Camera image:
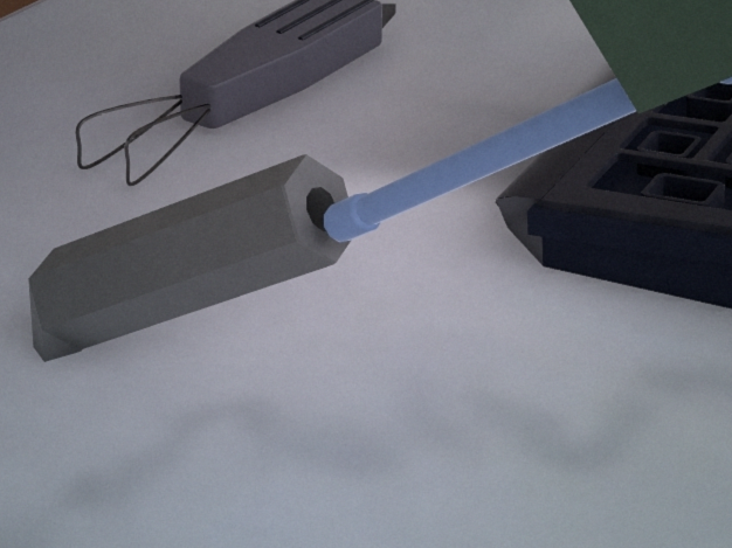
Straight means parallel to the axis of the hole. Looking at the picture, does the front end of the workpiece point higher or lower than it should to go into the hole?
lower
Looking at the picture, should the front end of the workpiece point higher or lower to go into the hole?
higher
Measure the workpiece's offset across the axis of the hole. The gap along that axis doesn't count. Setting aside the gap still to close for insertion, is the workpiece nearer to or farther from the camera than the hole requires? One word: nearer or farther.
nearer
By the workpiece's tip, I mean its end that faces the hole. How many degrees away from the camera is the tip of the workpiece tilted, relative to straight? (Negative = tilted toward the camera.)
8°
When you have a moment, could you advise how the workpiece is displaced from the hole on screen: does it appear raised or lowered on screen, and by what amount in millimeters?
Lowered, 3.5 mm
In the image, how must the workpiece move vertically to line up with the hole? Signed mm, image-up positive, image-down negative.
+3.5 mm
